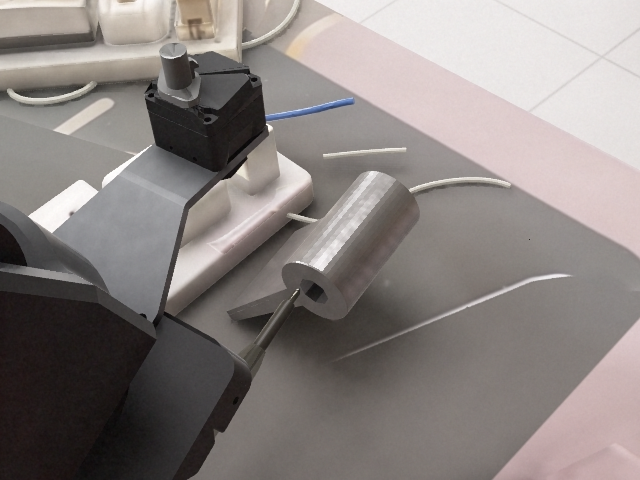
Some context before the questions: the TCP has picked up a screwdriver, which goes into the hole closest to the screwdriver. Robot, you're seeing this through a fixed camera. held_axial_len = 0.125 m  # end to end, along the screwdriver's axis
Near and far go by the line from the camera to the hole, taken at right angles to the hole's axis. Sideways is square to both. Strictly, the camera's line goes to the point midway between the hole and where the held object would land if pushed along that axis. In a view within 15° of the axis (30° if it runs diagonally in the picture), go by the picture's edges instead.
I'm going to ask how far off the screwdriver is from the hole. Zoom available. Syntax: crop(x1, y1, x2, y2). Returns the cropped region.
crop(230, 240, 390, 400)
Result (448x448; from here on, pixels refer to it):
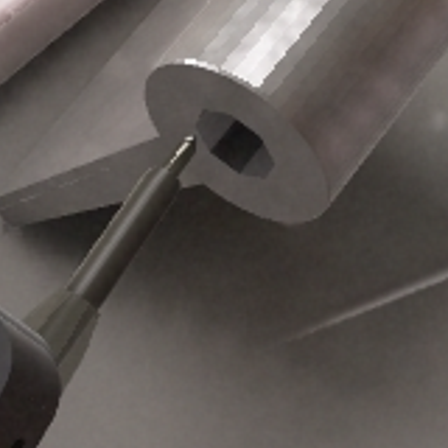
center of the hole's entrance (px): (234, 144)
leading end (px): (198, 130)
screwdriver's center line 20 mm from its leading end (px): (119, 244)
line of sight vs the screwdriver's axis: 73°
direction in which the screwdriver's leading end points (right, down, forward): [0.54, -0.77, 0.35]
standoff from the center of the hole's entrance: 3.7 mm
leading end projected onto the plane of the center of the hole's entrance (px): (213, 112)
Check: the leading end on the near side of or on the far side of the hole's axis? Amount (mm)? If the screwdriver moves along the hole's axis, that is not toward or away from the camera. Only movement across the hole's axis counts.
3.3 mm to the near side
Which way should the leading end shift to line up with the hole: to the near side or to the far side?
far side
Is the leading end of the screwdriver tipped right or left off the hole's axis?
left
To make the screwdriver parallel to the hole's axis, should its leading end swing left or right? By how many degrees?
4° right
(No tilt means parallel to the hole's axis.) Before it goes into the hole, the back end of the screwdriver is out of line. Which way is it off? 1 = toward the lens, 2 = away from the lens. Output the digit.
2
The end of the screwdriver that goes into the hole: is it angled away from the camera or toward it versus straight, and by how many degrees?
Toward the camera, 10°
